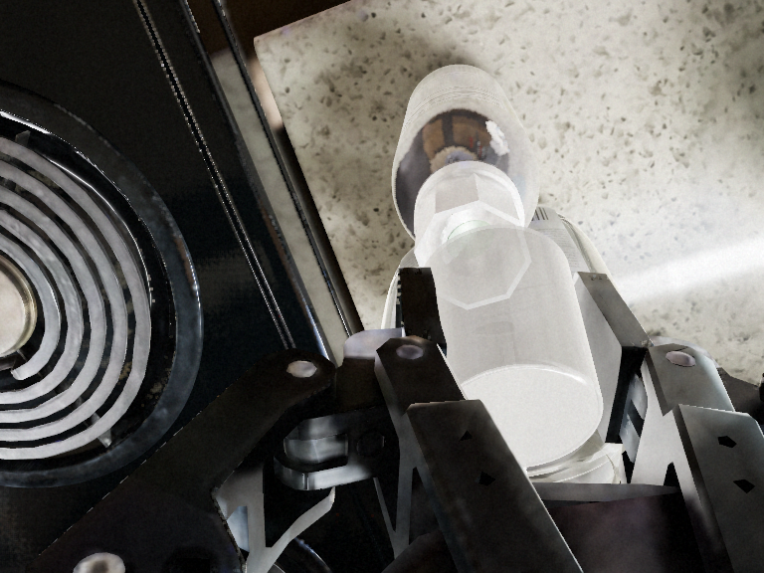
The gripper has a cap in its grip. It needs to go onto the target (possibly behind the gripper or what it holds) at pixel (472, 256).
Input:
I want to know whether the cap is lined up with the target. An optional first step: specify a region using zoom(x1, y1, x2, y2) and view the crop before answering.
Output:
zoom(340, 160, 660, 480)
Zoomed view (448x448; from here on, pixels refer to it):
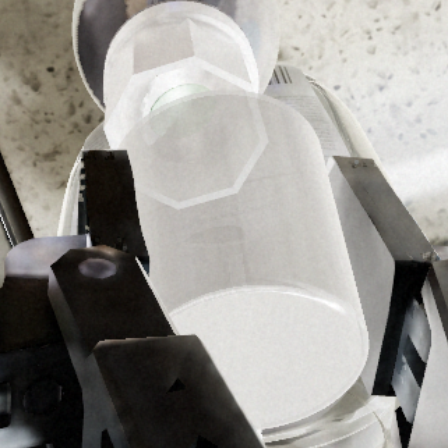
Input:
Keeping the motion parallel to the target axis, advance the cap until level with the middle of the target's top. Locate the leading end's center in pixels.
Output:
(210, 141)
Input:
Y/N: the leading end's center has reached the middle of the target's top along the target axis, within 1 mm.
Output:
No
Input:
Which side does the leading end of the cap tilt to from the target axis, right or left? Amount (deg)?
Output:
Left, 1°
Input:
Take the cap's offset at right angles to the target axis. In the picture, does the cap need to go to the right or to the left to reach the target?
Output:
It needs to go to the left.
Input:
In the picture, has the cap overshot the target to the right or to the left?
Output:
It has overshot to the right.
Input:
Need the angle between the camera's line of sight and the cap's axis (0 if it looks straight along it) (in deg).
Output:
42°
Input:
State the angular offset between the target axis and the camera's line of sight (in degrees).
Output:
20°
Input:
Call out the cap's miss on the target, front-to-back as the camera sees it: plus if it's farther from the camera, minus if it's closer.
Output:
+2 mm
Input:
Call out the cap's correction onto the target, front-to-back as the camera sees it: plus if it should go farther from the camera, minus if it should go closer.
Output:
-2 mm
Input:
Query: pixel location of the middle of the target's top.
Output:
(185, 134)
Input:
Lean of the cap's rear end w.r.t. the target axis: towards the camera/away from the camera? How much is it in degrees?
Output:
Away, 19°
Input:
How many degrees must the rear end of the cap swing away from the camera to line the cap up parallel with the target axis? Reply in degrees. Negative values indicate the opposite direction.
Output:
-19
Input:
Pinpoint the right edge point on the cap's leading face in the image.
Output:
(322, 157)
